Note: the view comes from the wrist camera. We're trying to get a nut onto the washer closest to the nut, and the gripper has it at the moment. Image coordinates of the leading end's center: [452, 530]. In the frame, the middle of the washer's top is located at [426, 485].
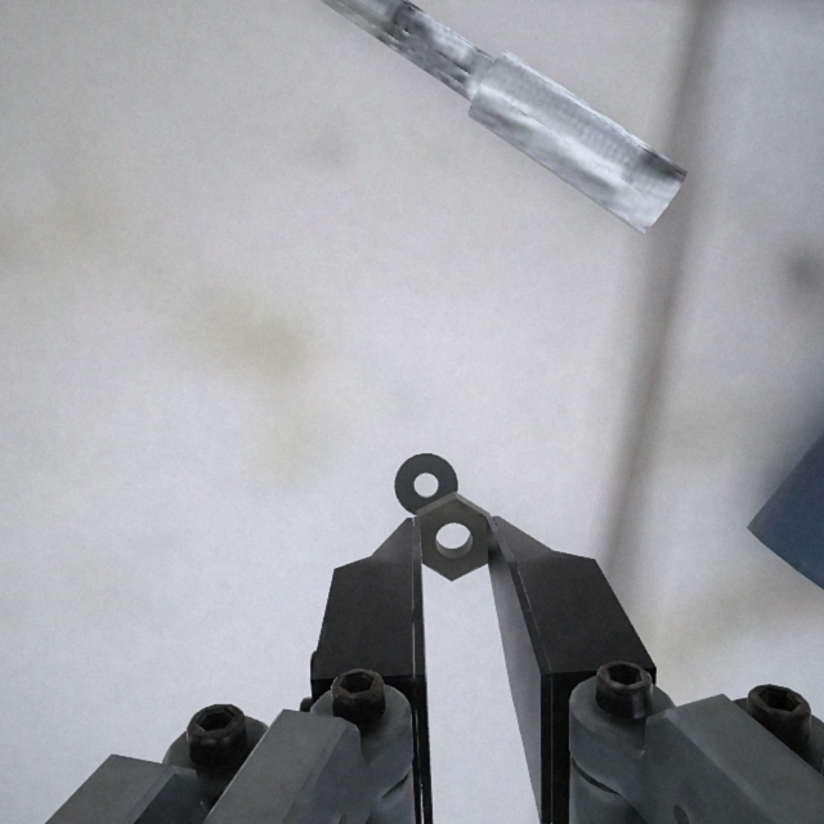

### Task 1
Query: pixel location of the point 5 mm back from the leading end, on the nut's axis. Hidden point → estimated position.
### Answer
[453, 539]
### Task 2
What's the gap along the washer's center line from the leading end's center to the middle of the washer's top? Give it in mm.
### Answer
Can't tell exactly when looking along the axis: roughly 0 to 13 mm. A look from the side would settle it.
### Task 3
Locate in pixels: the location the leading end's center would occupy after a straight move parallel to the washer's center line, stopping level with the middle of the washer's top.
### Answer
[451, 526]
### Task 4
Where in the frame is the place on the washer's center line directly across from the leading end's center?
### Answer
[425, 488]
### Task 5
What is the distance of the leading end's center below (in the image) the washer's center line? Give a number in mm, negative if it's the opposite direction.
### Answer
8
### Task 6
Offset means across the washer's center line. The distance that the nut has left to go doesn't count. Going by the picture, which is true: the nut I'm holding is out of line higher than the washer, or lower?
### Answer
lower
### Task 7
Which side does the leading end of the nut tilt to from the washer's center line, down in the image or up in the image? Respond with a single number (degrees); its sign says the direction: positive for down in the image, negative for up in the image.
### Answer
-10
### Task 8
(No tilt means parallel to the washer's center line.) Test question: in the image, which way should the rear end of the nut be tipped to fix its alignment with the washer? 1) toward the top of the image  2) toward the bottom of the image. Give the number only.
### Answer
1
